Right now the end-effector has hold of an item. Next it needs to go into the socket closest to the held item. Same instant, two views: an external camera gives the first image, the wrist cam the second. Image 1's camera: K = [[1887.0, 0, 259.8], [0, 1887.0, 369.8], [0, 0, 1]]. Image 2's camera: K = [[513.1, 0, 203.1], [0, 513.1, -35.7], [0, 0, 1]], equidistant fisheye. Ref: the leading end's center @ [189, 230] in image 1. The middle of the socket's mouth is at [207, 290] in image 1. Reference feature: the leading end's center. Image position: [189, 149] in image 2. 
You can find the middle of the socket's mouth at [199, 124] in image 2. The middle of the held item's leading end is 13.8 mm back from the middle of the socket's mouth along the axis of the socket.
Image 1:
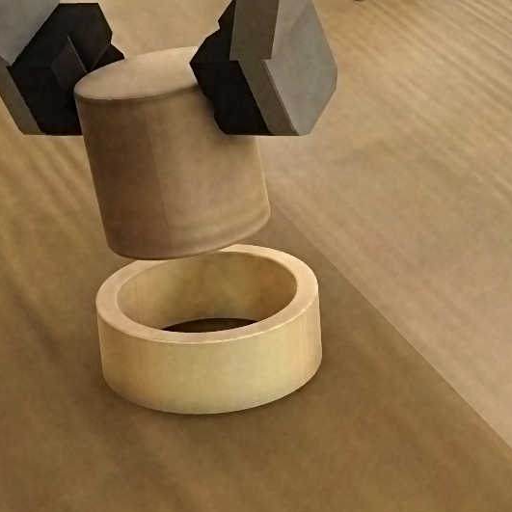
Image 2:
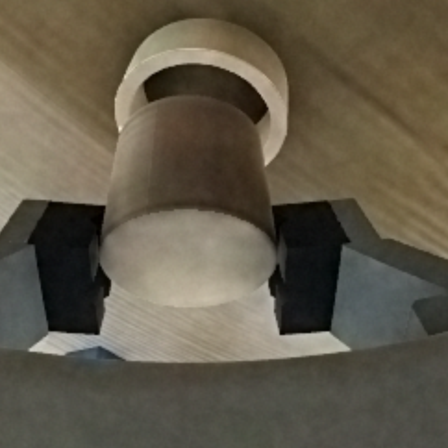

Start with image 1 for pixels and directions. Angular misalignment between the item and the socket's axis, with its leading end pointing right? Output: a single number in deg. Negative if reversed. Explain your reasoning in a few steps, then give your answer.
Leading end at [189, 230]
20 mm back along its center line: [167, 121]
If it were straight, that would be at [180, 123]
The difference has a component of 12.9 px left
At about 5.86 px/mm, that's 12.9 / 5.86 = 2.2 mm
Its rear end leans asin(2.2 / 20) = 6° that way, so its leading end points right
Answer: 6

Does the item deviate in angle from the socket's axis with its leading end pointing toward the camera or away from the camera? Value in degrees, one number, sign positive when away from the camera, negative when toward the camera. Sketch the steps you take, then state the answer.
If it were straight, the item would be seen about 66° from end-on
It's seen about 71° from end-on
Its rear end leans 71 - 66 = 5° away from the camera, so its leading end points toward the camera
Answer: -5

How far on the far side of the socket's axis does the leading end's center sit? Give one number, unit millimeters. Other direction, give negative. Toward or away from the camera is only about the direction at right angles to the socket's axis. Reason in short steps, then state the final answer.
Image 1: leading end at [189, 230], socket at [207, 290]
Image 2: leading end at [189, 149], socket at [199, 124]
Let g be the gap along the axis, d the offset away from image 1's camera, and s the offset to the right in image 1
s ≈ -2.2 mm
In image 1 it looks 10.8 mm out along the axis: 0.9 g + 0.44 d = 10.8
In image 2 it looks -0.8 mm across the axis (right is positive): 0.69 d - 0.73 s = -0.8
Solving: g = 13.7 mm, d = -3.5 mm
Answer: -3.5

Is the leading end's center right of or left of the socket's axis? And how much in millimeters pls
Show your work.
Leading end at [189, 230], socket at [207, 290]
Gap along the axis ≈ 13.8 mm
Pushed straight in, it lands at [195, 300]
Its miss has a component of 12.4 px left
Scale that way ≈ 5.57 px/mm
Offset = 12.4 / 5.57 = 2.2 mm
Answer: left, 2.2 mm
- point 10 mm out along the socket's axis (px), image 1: [202, 240]
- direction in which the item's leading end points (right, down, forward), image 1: [0.17, 0.90, 0.40]
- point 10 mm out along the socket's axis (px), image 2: [193, 152]
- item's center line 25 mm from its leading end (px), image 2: [188, 247]
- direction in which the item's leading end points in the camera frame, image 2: [-0.01, -0.37, 0.93]
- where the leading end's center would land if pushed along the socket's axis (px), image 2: [198, 109]
